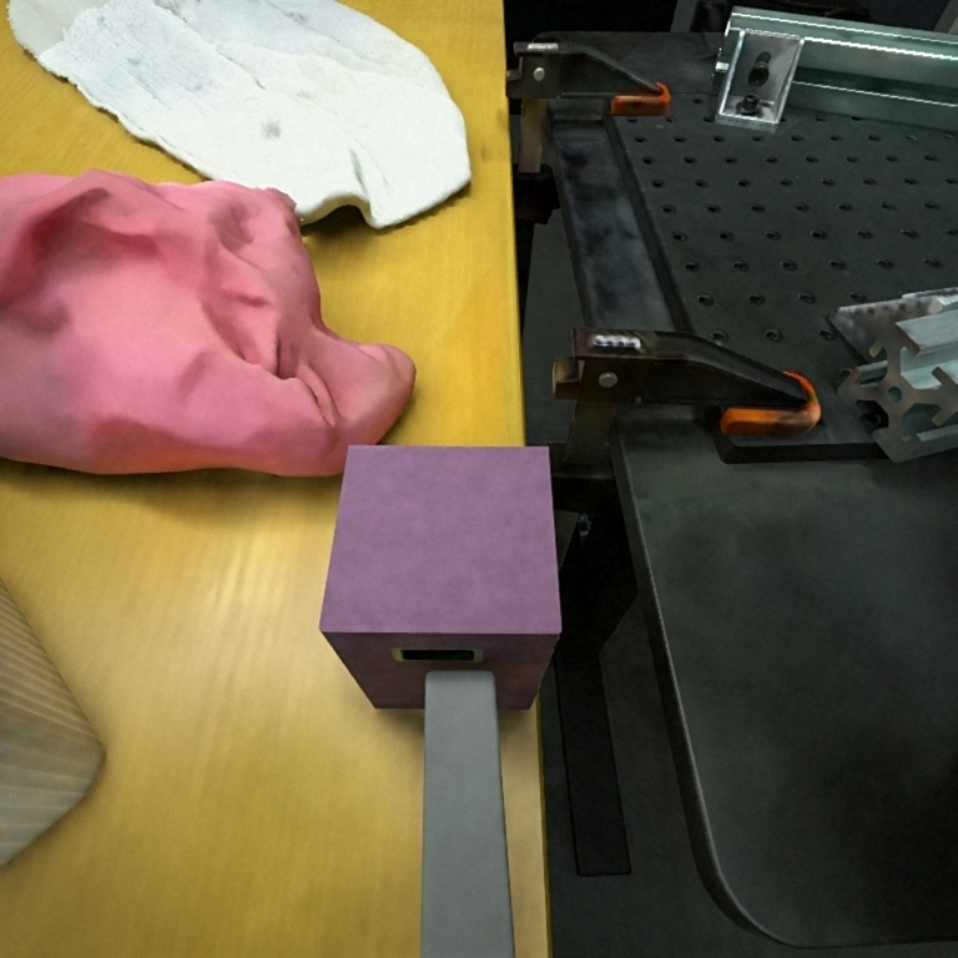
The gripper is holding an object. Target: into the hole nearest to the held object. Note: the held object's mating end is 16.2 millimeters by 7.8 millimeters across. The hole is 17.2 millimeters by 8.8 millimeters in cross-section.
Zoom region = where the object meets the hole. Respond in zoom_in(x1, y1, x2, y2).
zoom_in(290, 598, 650, 958)
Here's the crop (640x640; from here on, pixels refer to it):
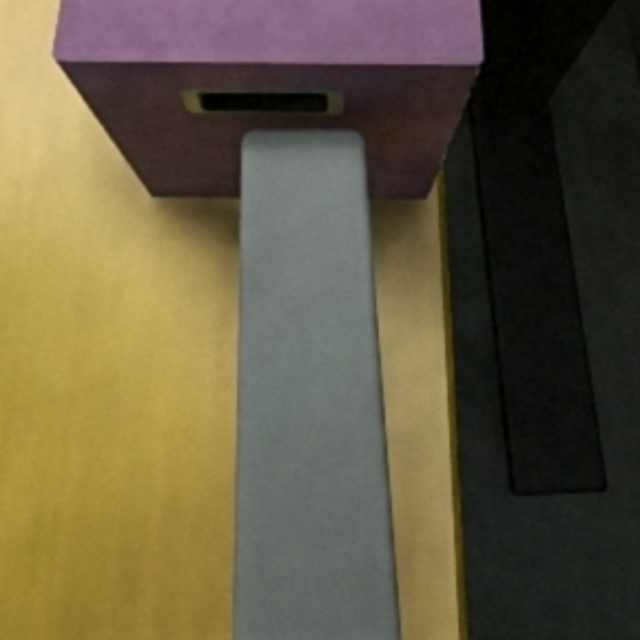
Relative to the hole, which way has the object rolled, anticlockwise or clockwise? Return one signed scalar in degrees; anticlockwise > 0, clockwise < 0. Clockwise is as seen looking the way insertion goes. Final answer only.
3
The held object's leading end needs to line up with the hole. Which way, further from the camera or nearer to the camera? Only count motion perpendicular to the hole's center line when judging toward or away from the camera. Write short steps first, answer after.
Leading end at [302, 138], hole at [263, 102]
Gap along the axis ≈ 3.3 mm
Pushed straight in, it lands at [302, 114]
Its miss has a component of 10.7 px further from the camera
Scale that way ≈ 2.09 px/mm
Offset = 10.7 / 2.09 = 5.1 mm
Answer: nearer
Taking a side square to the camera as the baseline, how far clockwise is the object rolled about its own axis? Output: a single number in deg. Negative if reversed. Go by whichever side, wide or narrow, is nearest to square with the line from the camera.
-3
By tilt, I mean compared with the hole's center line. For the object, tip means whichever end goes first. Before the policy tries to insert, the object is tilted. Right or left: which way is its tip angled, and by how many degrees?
Left, 2 degrees
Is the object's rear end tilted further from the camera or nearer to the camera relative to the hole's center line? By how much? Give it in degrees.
16° nearer
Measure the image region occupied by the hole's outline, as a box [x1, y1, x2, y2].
[195, 92, 328, 112]
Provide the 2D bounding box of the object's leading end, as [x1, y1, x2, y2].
[242, 119, 360, 157]
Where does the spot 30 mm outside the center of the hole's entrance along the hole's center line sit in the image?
[251, 361]
